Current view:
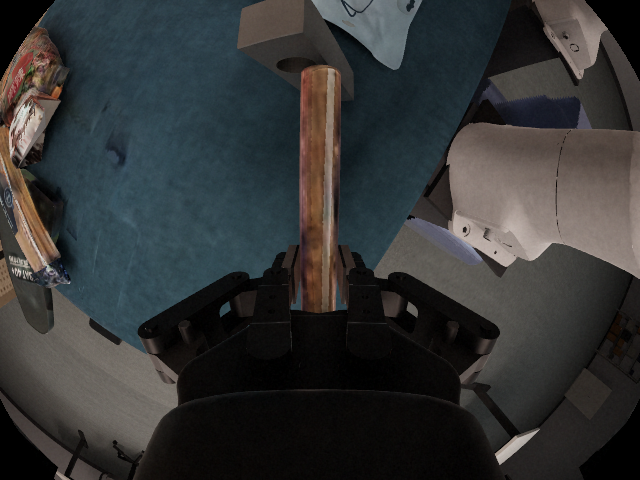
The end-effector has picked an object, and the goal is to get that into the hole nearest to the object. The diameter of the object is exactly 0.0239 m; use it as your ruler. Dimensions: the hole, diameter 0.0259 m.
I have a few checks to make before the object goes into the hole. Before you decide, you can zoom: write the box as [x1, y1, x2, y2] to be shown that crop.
[250, 10, 470, 230]
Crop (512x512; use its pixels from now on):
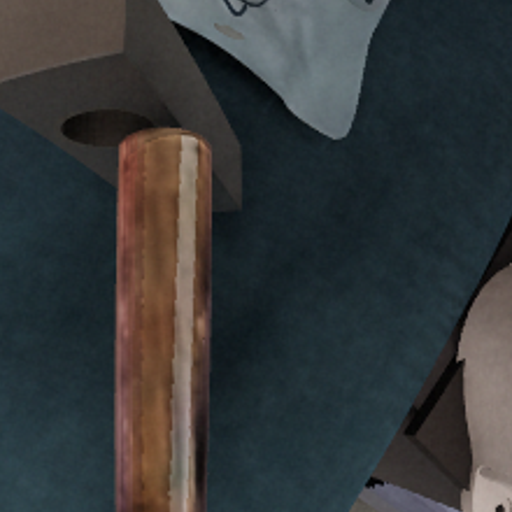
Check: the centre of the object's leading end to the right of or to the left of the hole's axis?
right
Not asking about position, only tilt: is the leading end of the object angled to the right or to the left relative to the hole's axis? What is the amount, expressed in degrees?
0°
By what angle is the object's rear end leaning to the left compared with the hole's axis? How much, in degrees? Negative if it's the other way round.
0
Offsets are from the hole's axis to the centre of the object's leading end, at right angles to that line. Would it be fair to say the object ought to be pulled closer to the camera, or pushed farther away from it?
pushed
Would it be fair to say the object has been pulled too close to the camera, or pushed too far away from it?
pulled
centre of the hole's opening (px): (108, 129)
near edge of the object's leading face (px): (167, 124)
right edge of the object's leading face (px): (210, 144)
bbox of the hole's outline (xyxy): [61, 109, 154, 146]
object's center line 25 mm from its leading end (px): (164, 229)
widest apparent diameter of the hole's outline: 94 px
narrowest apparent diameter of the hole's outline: 36 px
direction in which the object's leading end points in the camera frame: [0.01, -0.96, -0.27]
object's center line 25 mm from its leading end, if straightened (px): (164, 229)
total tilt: 0°
